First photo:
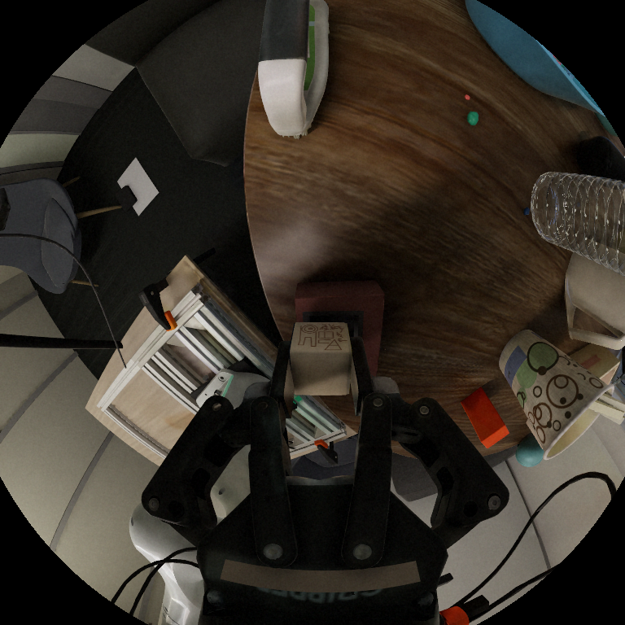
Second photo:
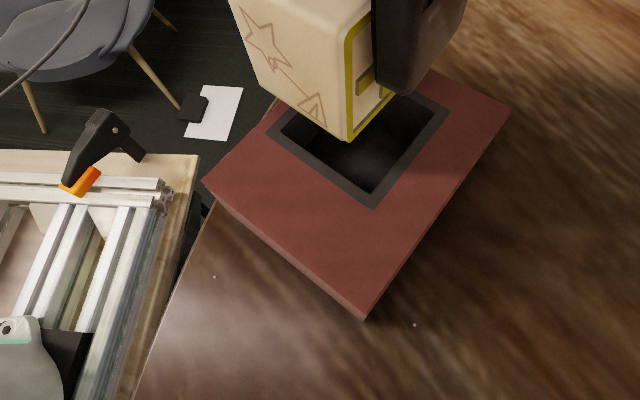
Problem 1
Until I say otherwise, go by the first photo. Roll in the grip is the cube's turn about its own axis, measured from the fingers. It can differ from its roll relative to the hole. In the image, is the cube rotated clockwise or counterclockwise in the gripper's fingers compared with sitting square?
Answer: clockwise
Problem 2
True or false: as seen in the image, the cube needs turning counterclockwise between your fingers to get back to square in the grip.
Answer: True
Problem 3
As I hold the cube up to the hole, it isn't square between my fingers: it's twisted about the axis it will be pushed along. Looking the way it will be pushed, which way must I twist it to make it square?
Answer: Counterclockwise
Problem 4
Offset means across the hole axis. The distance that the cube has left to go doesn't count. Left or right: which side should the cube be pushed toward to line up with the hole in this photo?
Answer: right
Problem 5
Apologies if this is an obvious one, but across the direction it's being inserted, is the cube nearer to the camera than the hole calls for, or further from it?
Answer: nearer
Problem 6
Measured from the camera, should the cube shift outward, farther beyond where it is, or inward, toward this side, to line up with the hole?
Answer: Outward
